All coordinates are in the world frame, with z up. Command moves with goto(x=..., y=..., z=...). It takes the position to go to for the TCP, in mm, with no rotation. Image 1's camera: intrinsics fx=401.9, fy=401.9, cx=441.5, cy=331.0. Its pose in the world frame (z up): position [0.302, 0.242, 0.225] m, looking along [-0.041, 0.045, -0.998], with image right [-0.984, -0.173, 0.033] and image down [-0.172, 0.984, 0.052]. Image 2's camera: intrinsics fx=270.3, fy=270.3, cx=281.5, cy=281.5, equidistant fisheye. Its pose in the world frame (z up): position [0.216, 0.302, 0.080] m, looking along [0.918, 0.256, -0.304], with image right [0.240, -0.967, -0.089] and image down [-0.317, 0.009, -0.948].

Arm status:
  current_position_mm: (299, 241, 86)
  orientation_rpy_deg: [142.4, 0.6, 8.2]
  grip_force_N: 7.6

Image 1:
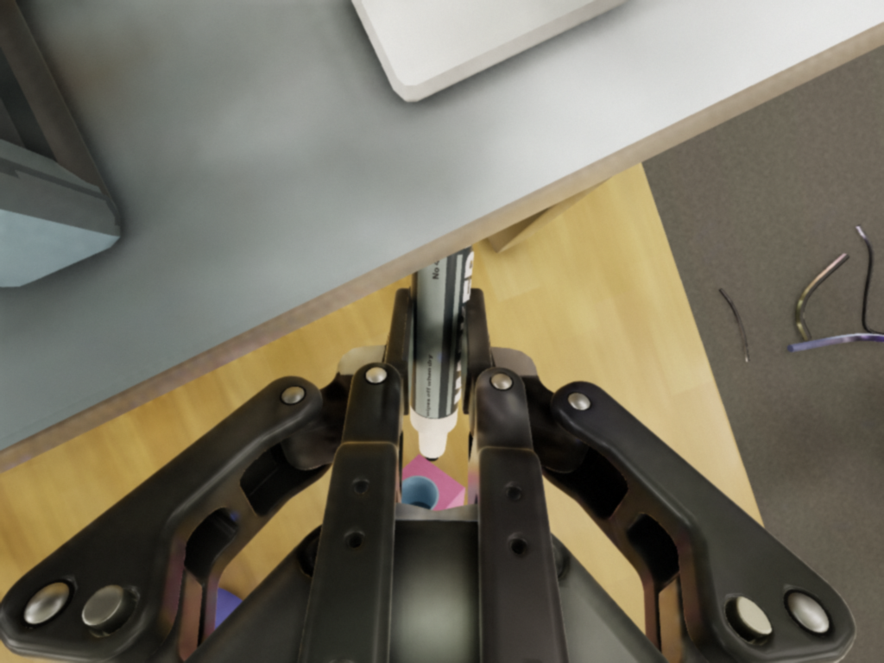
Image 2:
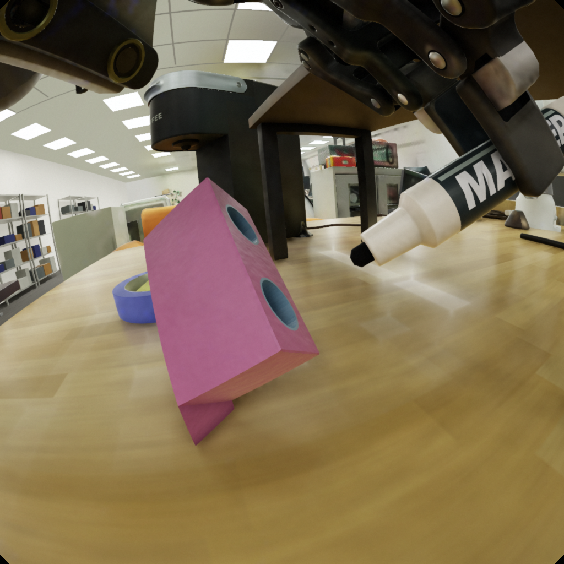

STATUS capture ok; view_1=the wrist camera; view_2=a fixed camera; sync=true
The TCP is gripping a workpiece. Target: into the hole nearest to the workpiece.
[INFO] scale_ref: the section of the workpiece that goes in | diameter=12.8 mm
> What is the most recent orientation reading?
[142.4, 0.6, 8.2]
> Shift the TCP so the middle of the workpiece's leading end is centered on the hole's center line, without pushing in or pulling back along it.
goto(x=305, y=242, z=86)
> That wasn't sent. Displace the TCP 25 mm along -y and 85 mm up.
goto(x=299, y=216, z=171)
